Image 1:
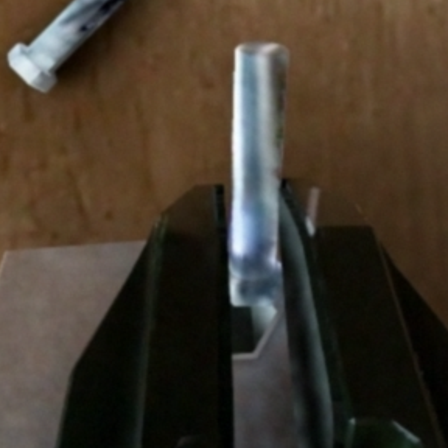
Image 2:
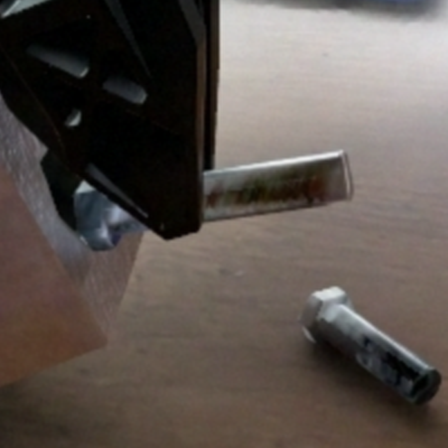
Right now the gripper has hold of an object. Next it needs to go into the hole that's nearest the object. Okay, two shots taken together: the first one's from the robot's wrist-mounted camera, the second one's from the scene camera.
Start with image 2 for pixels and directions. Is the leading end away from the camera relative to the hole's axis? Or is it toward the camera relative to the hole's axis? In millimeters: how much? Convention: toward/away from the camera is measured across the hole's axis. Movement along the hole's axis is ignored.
Toward, 3.5 mm
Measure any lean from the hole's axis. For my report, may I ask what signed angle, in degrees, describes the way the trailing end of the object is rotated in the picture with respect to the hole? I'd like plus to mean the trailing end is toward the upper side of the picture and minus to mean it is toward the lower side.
-14°
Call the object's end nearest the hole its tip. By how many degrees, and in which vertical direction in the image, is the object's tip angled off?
14° up
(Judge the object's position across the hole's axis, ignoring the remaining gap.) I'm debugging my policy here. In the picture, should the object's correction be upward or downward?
Upward
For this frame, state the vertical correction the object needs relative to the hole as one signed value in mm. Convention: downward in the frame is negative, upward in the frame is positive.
+4.1 mm
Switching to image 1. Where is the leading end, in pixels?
(250, 288)
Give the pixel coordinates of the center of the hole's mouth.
(224, 314)
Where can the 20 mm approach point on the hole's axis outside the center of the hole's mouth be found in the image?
(213, 224)
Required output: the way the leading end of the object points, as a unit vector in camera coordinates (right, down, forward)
[-0.03, 0.92, 0.39]
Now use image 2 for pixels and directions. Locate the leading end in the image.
(87, 214)
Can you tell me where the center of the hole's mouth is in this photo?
(69, 193)
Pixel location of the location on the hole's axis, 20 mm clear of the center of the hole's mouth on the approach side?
(181, 143)
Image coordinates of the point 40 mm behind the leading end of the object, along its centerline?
(342, 177)
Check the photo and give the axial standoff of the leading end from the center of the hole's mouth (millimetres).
2.6 mm
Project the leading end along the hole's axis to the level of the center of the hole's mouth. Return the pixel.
(73, 220)
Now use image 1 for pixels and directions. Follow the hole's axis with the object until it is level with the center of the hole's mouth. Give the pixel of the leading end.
(251, 299)
